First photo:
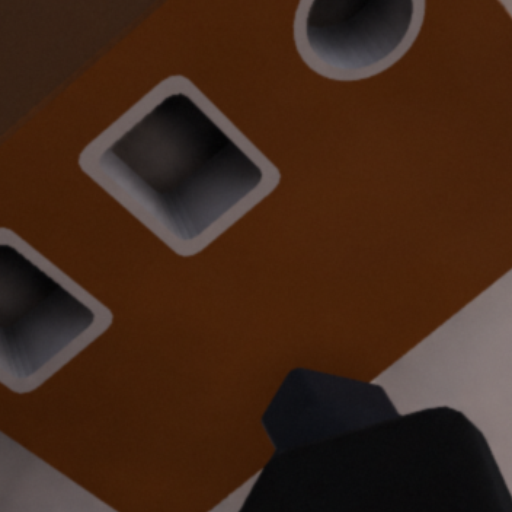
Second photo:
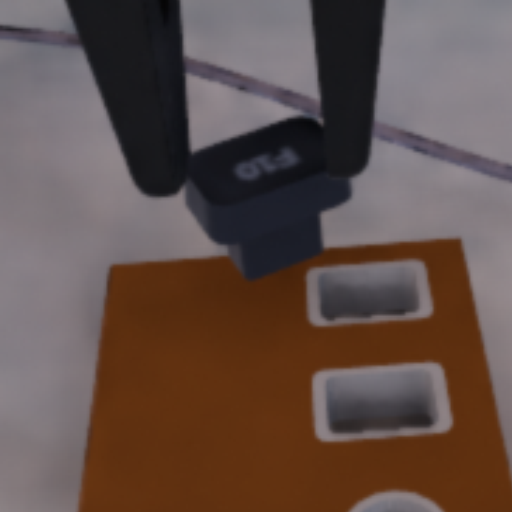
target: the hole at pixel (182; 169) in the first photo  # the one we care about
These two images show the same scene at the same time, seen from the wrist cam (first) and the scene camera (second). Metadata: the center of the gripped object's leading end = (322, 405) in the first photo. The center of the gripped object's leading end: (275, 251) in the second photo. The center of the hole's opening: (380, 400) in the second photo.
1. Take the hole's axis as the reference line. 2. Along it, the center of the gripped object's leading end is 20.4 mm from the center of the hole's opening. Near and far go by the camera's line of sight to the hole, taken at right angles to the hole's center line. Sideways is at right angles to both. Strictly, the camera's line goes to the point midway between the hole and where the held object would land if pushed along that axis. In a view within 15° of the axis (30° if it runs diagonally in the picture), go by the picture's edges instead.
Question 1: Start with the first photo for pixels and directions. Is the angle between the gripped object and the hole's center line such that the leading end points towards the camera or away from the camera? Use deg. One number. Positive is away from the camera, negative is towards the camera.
-1
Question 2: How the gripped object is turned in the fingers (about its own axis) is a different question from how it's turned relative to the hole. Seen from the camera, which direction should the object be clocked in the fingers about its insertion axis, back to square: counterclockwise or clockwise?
clockwise
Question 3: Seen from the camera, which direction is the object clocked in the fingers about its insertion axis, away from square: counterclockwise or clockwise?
counterclockwise
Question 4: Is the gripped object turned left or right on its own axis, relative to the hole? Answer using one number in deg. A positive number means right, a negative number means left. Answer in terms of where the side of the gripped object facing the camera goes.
-24
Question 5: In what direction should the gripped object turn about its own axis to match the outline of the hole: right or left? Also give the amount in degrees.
24° right
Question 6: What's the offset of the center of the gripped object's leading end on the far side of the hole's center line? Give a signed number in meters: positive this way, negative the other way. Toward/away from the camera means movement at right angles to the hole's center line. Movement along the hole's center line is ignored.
0.010
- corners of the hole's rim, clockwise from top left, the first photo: (92, 161), (178, 88), (267, 176), (186, 245)
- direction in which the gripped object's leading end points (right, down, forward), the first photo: [-0.36, -0.59, 0.73]
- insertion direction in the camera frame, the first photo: [-0.33, -0.59, 0.74]
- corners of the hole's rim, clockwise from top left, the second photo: (324, 376), (430, 368), (439, 425), (328, 434)
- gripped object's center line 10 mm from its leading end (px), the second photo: (265, 172)
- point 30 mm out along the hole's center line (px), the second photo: (369, 174)
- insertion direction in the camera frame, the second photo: [0.06, 0.82, 0.58]
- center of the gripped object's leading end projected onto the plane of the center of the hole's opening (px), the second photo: (291, 398)
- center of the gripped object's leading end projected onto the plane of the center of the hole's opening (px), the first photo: (240, 247)
